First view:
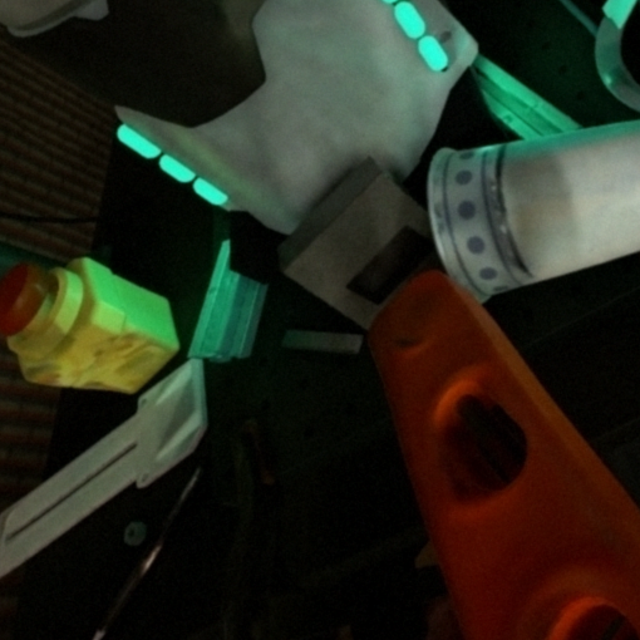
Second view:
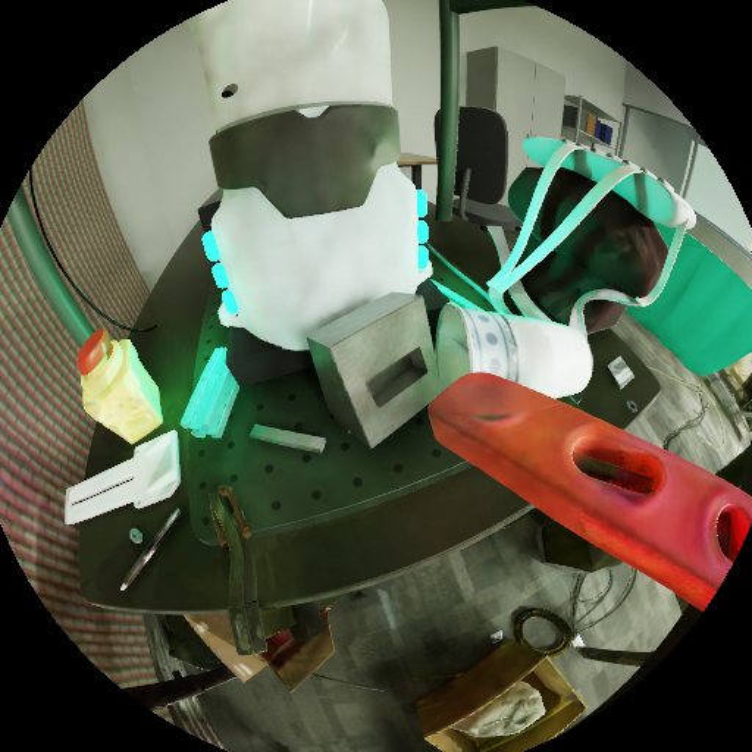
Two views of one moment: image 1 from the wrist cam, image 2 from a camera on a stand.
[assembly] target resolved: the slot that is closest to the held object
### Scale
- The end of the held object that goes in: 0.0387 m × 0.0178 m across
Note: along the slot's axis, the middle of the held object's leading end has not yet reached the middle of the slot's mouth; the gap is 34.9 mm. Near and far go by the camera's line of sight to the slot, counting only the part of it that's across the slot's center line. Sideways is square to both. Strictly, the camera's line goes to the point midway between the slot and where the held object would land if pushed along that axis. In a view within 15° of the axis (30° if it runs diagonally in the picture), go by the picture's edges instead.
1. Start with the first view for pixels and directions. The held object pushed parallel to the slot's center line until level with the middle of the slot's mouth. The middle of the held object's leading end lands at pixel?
[392, 264]
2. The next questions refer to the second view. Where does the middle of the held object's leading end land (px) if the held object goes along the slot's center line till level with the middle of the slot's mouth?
[399, 375]
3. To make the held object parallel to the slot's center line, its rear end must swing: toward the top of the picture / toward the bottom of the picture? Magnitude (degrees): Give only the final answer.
1° up
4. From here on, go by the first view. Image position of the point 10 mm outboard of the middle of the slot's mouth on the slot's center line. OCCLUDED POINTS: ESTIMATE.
[397, 275]
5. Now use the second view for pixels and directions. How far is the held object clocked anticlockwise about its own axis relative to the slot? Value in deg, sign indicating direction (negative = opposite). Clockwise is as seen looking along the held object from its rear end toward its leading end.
-2
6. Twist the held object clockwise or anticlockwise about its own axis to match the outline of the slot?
anticlockwise
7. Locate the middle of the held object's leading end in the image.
[450, 399]
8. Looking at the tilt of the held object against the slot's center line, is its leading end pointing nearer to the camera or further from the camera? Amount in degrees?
0°
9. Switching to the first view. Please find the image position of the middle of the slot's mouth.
[391, 265]
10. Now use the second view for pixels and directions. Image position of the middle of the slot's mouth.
[399, 376]
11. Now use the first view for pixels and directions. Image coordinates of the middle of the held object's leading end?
[413, 303]
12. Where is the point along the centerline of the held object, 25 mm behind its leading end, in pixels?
[433, 340]
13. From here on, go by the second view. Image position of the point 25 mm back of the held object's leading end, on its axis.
[496, 423]
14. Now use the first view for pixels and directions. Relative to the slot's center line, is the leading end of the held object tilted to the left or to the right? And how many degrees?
1° right
